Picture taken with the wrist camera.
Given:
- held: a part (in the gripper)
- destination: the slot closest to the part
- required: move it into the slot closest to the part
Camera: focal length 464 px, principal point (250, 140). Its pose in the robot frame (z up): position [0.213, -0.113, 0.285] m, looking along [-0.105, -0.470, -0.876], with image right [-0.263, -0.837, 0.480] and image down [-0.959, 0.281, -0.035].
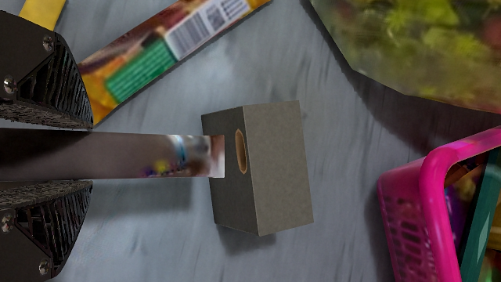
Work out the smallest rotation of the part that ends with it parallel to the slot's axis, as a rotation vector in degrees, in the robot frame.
[-10, 2, 8]
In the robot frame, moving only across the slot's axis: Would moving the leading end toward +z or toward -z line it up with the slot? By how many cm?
-z, 1.5 cm
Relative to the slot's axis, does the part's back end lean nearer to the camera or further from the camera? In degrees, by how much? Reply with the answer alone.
Nearer, 10°
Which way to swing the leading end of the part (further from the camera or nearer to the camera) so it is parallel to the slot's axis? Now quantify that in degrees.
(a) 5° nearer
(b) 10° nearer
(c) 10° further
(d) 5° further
b
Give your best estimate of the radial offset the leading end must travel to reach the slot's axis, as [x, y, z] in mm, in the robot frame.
[0.4, -0.1, -14.6]
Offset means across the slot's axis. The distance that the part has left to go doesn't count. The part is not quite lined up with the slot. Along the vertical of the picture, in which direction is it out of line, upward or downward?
Downward
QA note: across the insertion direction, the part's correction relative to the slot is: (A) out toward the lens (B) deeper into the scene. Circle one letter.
B
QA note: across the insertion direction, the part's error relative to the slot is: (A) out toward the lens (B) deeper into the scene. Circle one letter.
A
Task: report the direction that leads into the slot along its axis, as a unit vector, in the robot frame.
[-0.16, -0.99, 0.00]
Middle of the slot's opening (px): (240, 151)
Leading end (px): (224, 156)
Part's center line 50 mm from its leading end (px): (134, 155)
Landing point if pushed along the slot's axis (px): (253, 151)
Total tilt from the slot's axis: 13°
